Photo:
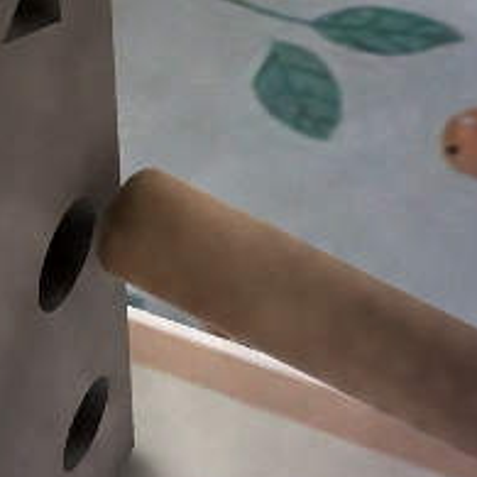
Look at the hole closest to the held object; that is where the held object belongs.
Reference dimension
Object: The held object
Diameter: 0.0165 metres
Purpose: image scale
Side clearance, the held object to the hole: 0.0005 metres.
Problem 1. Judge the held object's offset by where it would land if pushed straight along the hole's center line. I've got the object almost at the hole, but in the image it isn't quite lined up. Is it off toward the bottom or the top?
top

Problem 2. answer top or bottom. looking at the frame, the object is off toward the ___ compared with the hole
top

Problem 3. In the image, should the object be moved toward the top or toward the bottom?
Bottom

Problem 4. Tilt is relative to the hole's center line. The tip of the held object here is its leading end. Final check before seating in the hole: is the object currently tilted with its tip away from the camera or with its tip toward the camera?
It is tilted with its tip 18° toward the camera.

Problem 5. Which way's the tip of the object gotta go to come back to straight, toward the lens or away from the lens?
Away

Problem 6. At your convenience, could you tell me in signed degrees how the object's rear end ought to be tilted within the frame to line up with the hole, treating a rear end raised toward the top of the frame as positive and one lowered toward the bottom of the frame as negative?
+7°

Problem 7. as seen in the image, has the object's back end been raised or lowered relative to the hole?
it's been lowered.

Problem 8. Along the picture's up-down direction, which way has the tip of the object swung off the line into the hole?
Upward
